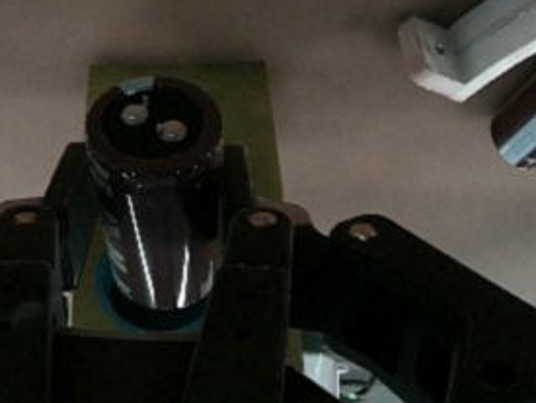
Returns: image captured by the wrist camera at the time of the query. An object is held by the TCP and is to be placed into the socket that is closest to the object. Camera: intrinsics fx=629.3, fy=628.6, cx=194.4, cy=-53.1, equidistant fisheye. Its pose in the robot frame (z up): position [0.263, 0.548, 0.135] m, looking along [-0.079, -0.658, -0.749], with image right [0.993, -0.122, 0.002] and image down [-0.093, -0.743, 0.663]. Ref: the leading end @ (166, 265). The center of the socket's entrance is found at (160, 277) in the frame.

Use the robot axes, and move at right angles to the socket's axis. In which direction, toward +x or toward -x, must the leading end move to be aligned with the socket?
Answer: -x

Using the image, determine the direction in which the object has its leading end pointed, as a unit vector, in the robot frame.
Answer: [-0.10, -0.97, 0.20]

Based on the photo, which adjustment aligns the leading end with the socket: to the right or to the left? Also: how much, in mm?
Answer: 2 mm left

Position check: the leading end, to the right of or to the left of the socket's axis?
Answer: right

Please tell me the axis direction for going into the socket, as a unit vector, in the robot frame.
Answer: [-0.12, -0.99, 0.00]

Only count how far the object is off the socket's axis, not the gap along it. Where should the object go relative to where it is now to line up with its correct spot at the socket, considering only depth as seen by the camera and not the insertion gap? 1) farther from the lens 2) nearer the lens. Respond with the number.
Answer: 2

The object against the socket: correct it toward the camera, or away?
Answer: toward the camera

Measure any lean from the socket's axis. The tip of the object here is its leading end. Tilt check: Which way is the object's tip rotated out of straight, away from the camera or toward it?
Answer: The tip is rotated 12° toward the camera.

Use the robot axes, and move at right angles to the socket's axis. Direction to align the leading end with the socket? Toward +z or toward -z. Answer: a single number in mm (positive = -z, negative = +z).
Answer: -3

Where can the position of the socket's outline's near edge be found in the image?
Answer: (167, 331)

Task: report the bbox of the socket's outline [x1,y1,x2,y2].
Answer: [102, 226, 218, 331]

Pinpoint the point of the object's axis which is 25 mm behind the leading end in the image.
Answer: (161, 215)

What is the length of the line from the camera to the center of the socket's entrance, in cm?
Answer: 18.6 cm

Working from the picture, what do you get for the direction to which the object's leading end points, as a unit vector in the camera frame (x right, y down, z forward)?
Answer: [0.02, 0.87, 0.50]

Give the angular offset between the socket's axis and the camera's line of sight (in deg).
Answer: 19

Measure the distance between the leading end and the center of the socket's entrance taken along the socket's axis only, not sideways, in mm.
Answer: 3

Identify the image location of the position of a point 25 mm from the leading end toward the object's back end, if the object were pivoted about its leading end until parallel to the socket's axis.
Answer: (162, 232)

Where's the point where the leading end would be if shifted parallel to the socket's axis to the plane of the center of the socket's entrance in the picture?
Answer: (166, 268)
